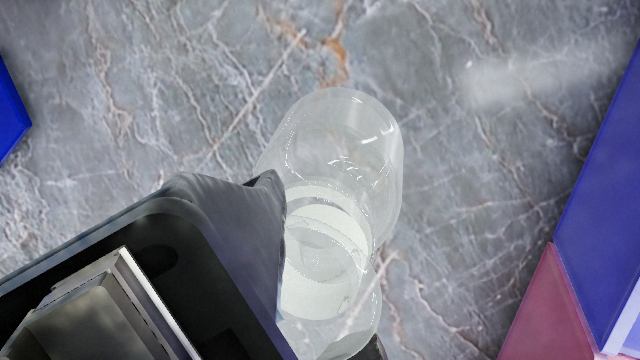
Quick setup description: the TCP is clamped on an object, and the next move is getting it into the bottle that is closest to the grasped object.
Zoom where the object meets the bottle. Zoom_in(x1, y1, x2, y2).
zoom_in(220, 120, 460, 360)
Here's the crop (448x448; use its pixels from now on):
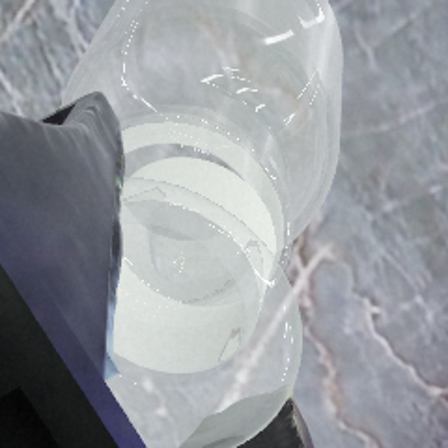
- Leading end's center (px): (192, 233)
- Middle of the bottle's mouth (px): (170, 227)
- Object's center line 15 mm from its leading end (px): (159, 293)
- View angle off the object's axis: 33.3°
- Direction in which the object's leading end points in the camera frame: [0.27, -0.41, 0.87]
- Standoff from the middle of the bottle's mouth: 11.2 mm
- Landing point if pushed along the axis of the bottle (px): (201, 199)

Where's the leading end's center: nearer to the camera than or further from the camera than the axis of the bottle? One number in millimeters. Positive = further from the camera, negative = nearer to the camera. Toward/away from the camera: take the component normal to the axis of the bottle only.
-5.4

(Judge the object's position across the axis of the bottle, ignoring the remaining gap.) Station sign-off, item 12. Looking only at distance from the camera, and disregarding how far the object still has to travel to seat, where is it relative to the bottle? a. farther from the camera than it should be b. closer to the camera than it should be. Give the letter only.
b

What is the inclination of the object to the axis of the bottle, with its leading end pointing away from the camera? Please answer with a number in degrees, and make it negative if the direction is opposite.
-6.4

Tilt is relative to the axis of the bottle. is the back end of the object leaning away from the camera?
yes
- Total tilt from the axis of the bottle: 10.1°
